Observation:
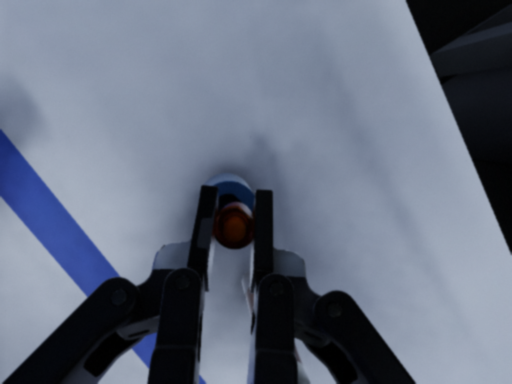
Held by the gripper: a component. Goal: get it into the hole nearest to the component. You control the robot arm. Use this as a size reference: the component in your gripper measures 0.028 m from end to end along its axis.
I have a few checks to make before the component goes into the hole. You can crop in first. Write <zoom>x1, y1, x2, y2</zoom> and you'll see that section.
<zoom>190, 170, 290, 270</zoom>
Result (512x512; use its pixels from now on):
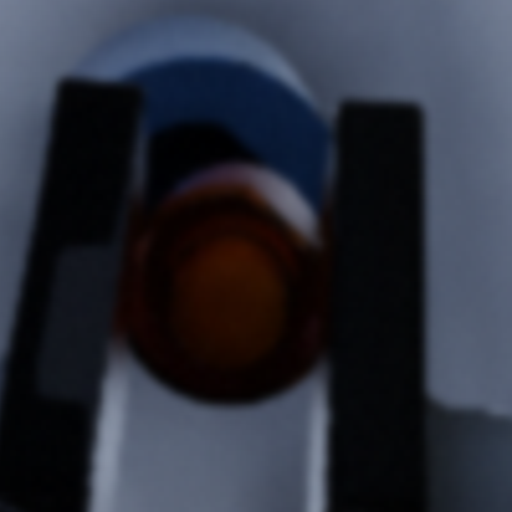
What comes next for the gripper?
Tilt the component's tail end 5° to the right and 6° further from the camera, pivoting on its leading end. Move the component 3 mm to the left and 2 mm further from the camera. Then slide it straight in.
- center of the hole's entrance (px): (197, 208)
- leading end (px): (235, 239)
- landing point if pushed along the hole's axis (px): (217, 182)
